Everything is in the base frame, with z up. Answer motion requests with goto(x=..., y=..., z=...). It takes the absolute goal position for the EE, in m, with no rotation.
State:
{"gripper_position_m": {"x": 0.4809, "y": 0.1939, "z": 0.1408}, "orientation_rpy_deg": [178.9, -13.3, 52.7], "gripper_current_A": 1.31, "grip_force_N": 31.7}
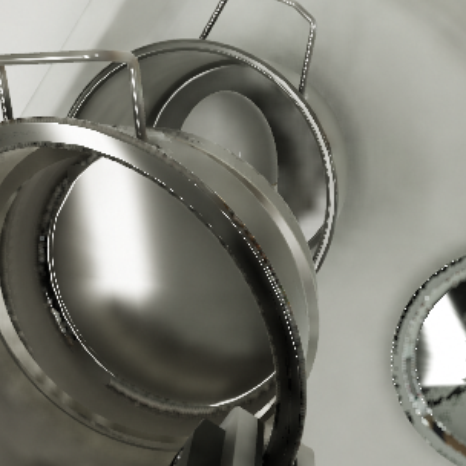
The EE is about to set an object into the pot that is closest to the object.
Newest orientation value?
[178.9, -13.3, 52.7]
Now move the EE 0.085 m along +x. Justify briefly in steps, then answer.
Now at {"x": 0.4809, "y": 0.1939, "z": 0.1408}
Move by {"x": 0.0850, "y": 0.0000, "z": 0.0000}
x: 0.4809 + 0.0850 = 0.5659
y: 0.1939 + 0.0000 = 0.1939
z: 0.1408 + 0.0000 = 0.1408
Answer: goto(x=0.5659, y=0.1939, z=0.1408)
